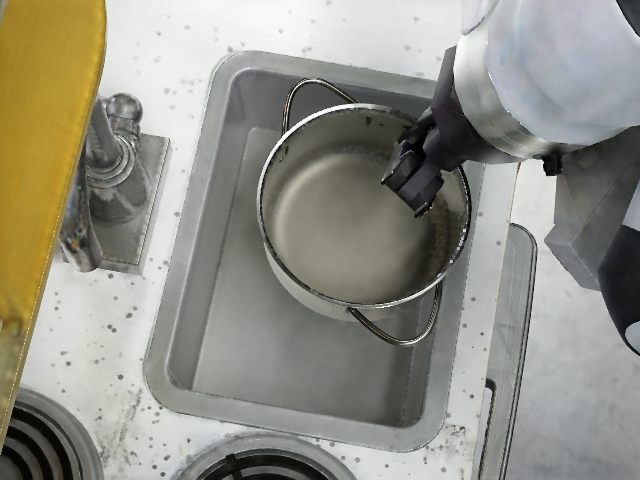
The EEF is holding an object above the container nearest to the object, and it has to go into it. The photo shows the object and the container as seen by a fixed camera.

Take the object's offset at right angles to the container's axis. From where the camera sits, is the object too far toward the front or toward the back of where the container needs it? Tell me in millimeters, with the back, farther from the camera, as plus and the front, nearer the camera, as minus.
+2.7 mm

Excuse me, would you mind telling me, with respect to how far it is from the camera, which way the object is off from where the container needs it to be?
Too far from the camera

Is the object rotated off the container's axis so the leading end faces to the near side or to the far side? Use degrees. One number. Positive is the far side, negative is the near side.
+5

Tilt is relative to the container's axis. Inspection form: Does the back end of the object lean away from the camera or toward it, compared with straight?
The back end leans 5° toward the camera.

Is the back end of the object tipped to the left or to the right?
right

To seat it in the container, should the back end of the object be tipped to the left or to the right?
left
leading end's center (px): (355, 234)
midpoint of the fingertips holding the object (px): (416, 144)
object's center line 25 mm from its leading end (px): (359, 222)
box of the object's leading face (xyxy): [273, 157, 437, 313]
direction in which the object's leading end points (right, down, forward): [-0.06, 0.29, 0.95]
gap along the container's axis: 6.6 mm
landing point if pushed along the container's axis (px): (355, 238)
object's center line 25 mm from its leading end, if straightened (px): (357, 219)
